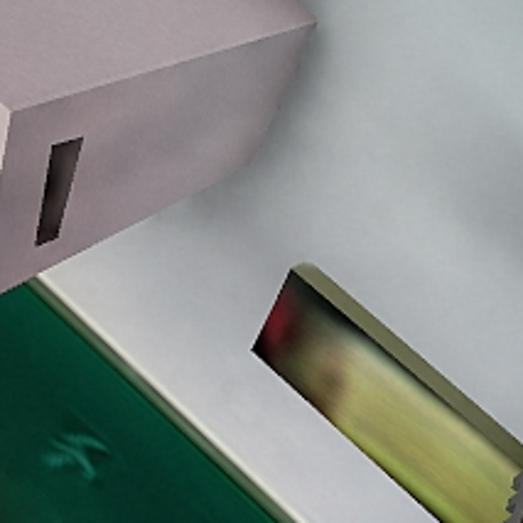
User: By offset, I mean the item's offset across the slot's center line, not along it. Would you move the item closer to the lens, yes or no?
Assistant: Yes

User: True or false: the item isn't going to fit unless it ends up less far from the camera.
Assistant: True

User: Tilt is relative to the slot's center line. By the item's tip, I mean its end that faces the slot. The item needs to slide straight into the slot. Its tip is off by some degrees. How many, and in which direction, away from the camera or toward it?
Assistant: 2 degrees, away from the camera.

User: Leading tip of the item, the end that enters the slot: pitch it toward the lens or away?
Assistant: Toward the lens

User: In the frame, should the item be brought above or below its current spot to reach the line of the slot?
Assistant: Below

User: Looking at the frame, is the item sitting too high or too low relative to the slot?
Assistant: Too high
